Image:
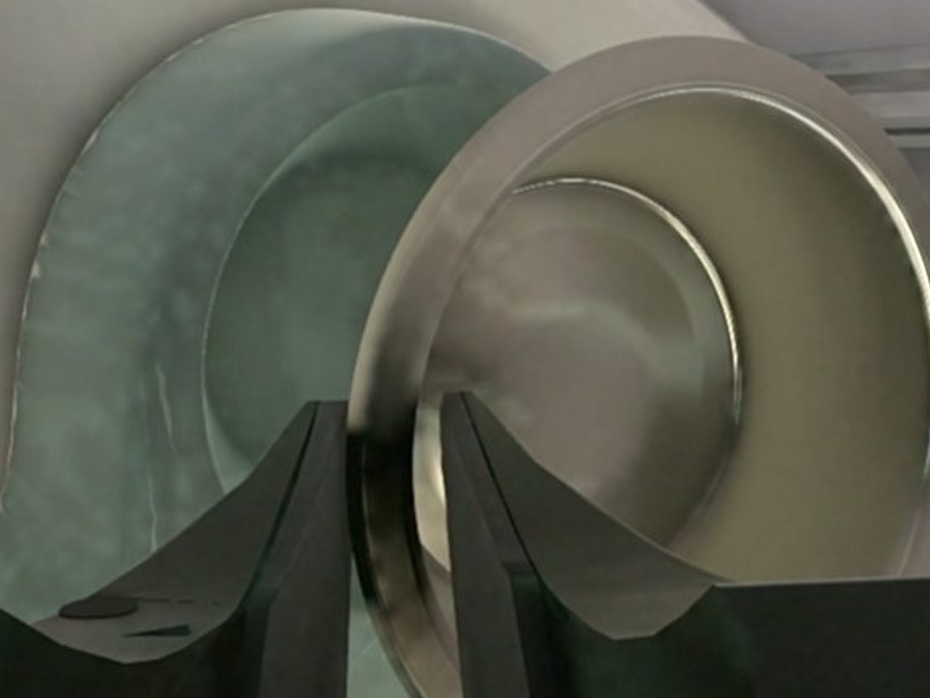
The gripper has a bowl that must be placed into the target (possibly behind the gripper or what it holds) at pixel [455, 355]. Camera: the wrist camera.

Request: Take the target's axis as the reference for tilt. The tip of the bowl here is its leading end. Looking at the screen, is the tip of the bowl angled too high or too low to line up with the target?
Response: Too low

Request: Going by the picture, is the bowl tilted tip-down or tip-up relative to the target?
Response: tip-down

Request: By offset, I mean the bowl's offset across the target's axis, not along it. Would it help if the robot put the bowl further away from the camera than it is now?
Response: No

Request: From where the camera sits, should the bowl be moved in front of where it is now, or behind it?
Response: in front

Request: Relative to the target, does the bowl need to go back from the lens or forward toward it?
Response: Forward toward the lens, 9.6 mm.

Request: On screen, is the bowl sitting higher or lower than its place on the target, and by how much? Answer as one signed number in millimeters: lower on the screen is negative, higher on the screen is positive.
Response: -1.5 mm

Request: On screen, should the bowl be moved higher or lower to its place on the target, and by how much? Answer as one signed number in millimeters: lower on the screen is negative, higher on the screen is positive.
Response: +1.5 mm

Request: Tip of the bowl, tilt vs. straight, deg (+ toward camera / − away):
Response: -12°
